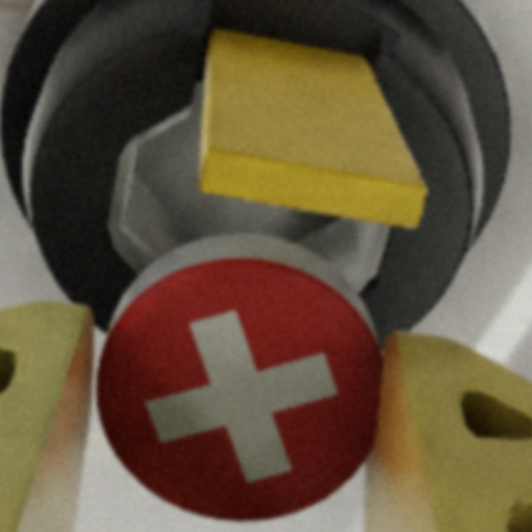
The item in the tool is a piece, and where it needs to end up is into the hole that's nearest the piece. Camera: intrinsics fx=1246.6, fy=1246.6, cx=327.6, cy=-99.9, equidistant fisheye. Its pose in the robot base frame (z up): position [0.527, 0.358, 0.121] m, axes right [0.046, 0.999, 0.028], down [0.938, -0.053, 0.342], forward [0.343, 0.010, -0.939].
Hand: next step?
Swing the piece's tail end 19.6° away from the camera, pivoting on its leading end. Then guide it straight in.
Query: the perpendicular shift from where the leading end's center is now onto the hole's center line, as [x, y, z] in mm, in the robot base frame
[0.0, 0.0, 0.0]
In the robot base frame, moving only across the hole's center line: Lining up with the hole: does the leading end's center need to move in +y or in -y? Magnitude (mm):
0.0 mm
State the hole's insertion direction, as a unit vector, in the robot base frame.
[0.00, 0.00, -1.00]
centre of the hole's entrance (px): (247, 236)
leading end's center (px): (242, 360)
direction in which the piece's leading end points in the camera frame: [-0.06, -0.01, 1.00]
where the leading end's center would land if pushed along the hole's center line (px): (247, 236)
